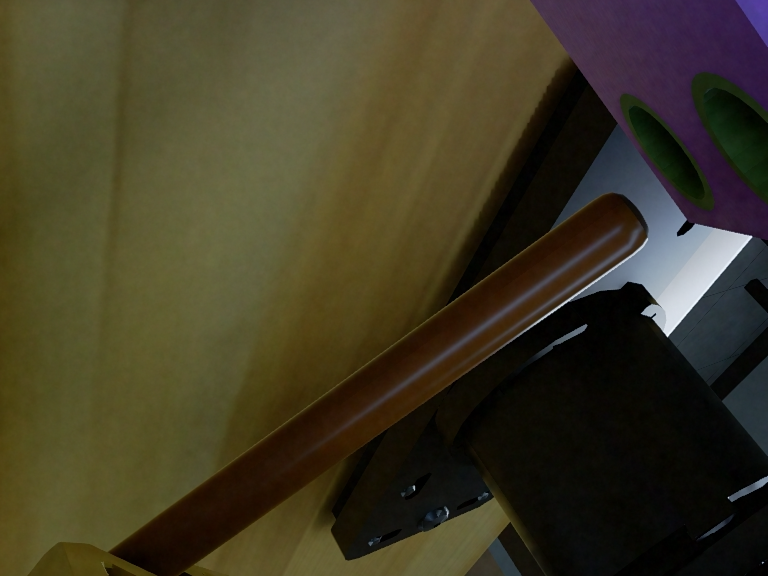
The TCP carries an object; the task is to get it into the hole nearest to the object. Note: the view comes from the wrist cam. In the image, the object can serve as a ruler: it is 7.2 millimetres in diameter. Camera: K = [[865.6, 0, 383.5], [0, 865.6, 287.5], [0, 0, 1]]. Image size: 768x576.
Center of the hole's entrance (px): (665, 152)
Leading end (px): (637, 210)
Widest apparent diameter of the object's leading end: 64 px
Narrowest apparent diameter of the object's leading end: 11 px
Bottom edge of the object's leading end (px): (656, 236)
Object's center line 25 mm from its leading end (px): (446, 346)
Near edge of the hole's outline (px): (677, 142)
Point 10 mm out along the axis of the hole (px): (583, 213)
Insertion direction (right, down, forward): [0.79, -0.60, -0.10]
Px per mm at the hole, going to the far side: 2.5
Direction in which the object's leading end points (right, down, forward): [0.80, -0.59, -0.11]
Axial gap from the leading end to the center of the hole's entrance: 4.6 mm
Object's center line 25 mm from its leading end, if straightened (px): (448, 349)
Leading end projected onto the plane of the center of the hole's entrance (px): (673, 184)
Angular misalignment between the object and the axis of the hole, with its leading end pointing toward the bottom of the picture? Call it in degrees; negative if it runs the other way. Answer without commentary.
0.9
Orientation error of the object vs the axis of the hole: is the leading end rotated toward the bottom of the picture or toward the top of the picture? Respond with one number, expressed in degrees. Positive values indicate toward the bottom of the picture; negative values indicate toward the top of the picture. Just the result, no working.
0.9
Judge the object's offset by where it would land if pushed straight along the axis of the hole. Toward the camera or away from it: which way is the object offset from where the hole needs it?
Away
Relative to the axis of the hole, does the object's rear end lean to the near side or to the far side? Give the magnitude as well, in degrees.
0.5 deg to the far side
